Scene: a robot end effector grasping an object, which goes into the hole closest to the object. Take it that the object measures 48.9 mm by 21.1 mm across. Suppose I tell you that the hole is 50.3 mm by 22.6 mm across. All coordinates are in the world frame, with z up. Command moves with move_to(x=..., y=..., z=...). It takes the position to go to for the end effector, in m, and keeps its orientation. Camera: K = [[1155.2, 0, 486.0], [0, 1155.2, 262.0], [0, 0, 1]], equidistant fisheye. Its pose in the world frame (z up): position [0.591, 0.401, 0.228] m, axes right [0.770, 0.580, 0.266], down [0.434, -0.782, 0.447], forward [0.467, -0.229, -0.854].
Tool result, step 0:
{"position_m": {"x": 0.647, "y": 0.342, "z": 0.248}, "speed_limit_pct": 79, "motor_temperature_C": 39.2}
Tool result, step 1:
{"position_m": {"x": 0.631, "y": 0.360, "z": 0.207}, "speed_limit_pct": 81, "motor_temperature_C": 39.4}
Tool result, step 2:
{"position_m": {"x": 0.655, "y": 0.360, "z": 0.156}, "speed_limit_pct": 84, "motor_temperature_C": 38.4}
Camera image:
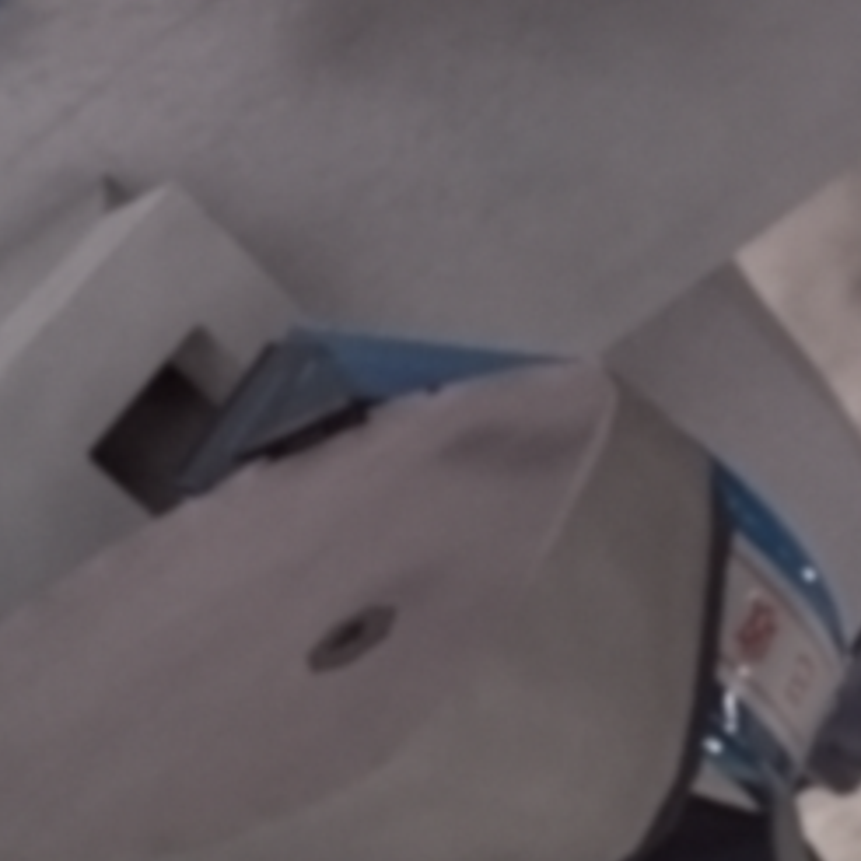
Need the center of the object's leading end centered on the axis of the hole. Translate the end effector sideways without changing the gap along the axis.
move_to(x=0.655, y=0.360, z=0.156)
